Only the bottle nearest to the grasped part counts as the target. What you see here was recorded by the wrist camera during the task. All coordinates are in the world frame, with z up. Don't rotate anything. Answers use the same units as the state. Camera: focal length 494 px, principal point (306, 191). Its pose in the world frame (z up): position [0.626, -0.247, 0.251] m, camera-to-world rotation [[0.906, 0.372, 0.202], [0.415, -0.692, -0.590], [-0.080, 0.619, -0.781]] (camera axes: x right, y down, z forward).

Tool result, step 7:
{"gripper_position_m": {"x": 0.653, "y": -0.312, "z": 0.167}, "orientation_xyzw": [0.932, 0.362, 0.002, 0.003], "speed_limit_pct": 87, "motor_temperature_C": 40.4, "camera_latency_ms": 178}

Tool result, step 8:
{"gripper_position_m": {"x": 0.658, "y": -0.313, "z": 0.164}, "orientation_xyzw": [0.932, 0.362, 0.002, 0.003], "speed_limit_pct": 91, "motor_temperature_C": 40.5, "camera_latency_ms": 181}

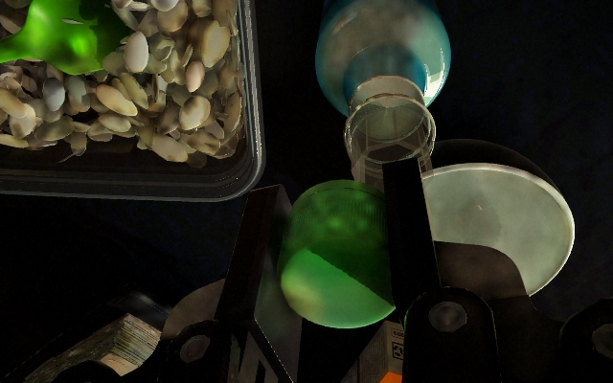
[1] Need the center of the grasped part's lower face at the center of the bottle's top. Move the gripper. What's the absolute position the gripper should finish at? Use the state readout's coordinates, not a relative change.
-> {"x": 0.669, "y": -0.308, "z": 0.143}

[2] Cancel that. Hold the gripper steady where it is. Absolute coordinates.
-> {"x": 0.658, "y": -0.313, "z": 0.164}

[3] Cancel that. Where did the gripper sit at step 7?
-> {"x": 0.653, "y": -0.312, "z": 0.167}
